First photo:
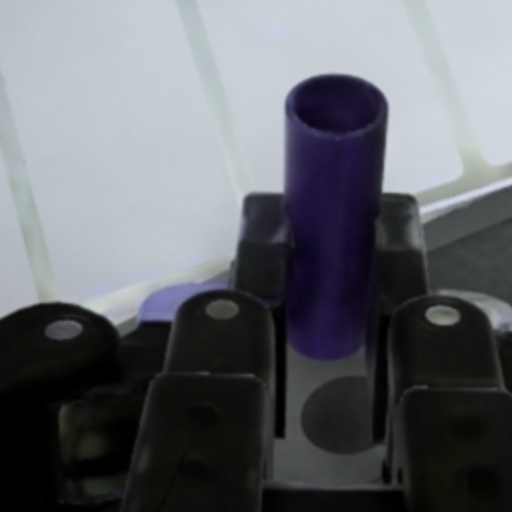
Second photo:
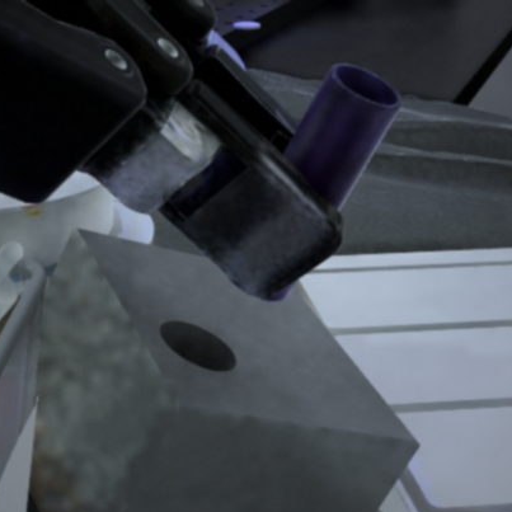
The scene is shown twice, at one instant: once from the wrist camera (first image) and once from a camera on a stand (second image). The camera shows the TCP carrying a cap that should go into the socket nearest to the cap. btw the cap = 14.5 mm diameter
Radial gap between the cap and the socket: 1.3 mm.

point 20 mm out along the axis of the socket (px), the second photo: (241, 263)
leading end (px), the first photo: (326, 328)
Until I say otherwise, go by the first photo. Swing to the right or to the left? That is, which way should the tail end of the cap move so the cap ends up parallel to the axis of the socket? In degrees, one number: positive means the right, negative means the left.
-10
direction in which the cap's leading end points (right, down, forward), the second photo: [-0.37, 0.73, 0.57]
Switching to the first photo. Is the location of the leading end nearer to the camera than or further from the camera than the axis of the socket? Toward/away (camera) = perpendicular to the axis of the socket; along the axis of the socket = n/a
further
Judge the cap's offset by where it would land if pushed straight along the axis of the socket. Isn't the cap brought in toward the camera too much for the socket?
No
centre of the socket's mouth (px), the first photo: (349, 414)
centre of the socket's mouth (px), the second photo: (198, 345)
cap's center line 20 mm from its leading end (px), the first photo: (330, 239)
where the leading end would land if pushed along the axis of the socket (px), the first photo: (341, 396)
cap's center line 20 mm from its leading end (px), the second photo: (302, 197)
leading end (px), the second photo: (256, 277)
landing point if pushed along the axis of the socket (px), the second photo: (216, 350)
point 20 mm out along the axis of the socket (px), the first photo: (333, 338)
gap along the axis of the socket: 18 mm
